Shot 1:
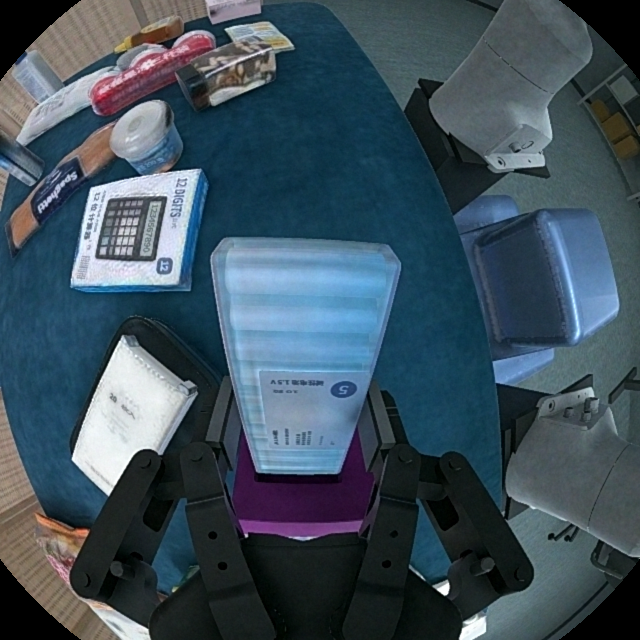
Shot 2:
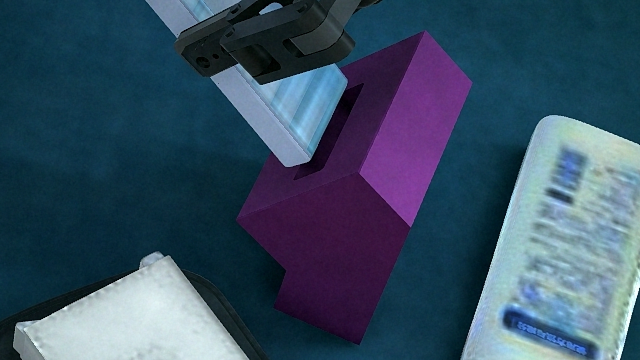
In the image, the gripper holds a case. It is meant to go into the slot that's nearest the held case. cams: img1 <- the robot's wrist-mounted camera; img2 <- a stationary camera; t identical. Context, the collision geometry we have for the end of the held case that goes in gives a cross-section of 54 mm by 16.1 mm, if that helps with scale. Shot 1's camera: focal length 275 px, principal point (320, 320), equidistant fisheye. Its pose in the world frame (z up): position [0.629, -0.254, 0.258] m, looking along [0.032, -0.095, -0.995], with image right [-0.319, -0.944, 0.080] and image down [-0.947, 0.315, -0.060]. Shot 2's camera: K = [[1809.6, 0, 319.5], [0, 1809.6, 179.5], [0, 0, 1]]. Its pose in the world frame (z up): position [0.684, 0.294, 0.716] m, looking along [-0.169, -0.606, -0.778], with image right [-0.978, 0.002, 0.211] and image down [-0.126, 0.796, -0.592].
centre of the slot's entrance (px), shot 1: (298, 470)
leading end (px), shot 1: (298, 464)
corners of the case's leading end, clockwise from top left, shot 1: (258, 452), (337, 453), (339, 474), (256, 473)
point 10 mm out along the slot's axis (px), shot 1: (298, 463)
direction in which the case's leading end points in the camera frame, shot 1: [-0.07, 0.80, 0.60]
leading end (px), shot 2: (318, 125)
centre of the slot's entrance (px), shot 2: (329, 130)
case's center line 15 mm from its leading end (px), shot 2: (300, 101)
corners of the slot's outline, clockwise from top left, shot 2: (335, 94), (365, 81), (323, 169), (292, 181)
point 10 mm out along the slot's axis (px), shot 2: (315, 116)
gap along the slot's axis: 5 mm
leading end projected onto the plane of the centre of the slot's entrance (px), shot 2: (325, 132)
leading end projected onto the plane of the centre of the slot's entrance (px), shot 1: (298, 467)
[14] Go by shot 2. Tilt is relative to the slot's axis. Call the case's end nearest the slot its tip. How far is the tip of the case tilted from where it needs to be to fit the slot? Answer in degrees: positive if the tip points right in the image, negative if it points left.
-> -5°
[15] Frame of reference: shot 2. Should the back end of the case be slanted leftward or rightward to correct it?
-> It should be slanted leftward.
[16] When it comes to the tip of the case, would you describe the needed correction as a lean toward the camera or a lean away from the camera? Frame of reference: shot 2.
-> Toward
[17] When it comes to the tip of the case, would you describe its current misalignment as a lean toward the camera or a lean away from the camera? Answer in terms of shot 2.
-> Away
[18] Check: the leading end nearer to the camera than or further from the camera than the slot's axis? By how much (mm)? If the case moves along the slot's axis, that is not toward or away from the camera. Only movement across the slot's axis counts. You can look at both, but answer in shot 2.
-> 2 mm further
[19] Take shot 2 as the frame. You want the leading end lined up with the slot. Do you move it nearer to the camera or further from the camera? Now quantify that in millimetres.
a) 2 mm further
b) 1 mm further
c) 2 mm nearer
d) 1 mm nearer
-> c
